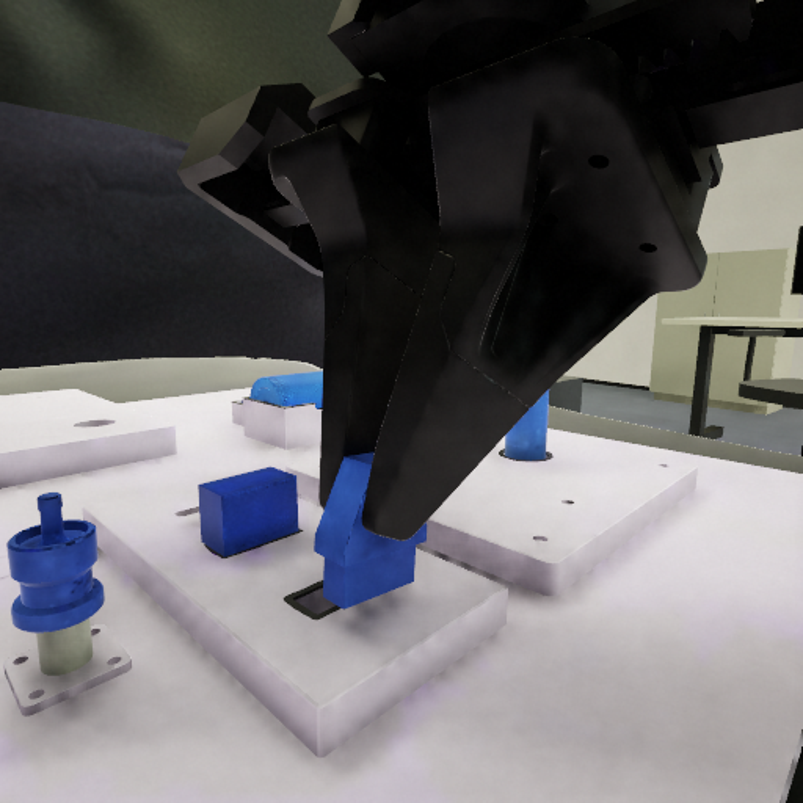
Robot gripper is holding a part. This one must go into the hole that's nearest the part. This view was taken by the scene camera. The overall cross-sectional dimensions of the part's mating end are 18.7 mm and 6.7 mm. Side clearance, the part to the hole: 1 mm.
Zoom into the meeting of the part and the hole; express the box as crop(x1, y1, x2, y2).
crop(220, 500, 510, 790)
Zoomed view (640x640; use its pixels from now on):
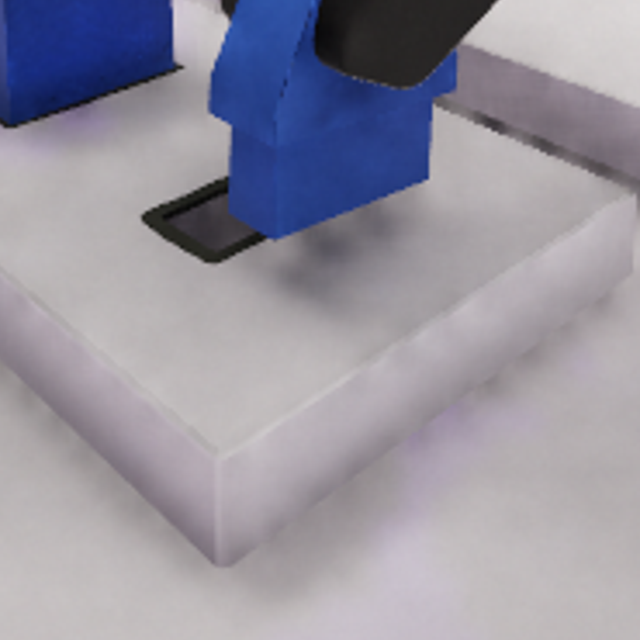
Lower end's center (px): (331, 195)
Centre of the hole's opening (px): (275, 192)
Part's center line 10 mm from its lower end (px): (337, 87)
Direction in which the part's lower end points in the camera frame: [-0.05, 0.99, 0.11]
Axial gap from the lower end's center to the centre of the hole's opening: 3.8 mm
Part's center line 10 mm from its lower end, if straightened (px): (331, 90)
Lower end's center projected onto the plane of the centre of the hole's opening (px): (332, 234)
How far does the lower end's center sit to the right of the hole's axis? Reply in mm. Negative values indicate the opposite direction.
5.2
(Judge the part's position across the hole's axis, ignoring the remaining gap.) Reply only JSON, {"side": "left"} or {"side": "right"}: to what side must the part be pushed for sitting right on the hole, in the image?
{"side": "left"}
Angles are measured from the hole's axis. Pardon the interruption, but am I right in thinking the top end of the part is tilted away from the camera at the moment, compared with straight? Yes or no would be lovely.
Yes
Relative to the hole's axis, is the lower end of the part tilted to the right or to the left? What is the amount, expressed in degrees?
3.2° left
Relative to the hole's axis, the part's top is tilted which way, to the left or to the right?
Right
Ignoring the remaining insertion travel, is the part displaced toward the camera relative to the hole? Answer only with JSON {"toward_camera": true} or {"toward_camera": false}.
{"toward_camera": true}
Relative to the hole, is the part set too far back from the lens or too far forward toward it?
Too far forward toward the lens, 7.7 mm.
